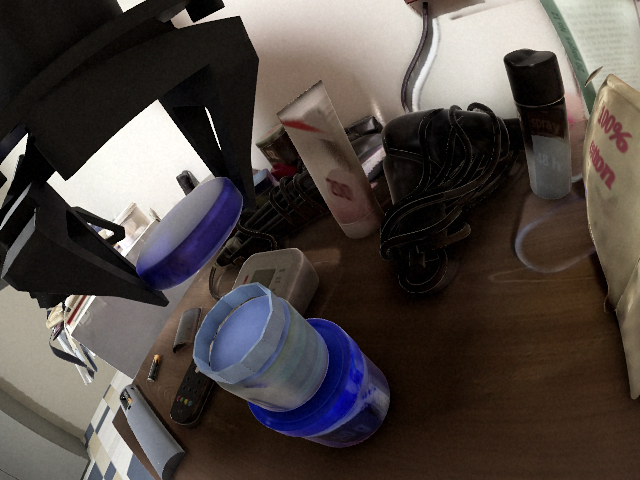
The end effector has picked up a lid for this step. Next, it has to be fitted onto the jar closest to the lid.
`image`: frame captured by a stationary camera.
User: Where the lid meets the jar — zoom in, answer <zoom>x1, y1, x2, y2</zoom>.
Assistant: <zoom>130, 160, 410, 440</zoom>
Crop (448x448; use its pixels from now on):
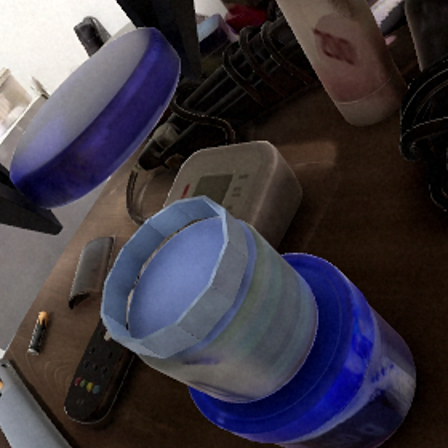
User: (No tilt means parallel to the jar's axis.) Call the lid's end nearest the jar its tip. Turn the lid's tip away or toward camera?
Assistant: toward
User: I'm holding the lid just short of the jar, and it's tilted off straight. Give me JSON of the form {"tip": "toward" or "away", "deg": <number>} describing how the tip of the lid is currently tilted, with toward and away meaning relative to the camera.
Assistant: {"tip": "away", "deg": 4}
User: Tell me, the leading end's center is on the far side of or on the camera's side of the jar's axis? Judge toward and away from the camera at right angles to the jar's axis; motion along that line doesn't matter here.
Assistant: Far side
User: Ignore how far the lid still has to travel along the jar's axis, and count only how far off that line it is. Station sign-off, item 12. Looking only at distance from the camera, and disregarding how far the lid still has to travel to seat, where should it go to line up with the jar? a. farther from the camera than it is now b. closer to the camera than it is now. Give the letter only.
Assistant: b
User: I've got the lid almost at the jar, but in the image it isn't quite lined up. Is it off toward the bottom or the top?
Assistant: top
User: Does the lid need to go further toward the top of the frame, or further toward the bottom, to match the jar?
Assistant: Further toward the bottom
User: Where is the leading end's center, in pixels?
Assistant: [105, 129]
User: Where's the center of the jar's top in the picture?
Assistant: [158, 264]
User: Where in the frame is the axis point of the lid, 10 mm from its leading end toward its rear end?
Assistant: [81, 105]
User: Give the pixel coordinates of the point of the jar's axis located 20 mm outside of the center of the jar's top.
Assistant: [112, 226]
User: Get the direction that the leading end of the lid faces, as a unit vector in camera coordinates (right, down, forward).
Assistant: [0.48, 0.66, 0.58]
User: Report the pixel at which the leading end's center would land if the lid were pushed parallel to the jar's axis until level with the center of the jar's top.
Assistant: [187, 209]
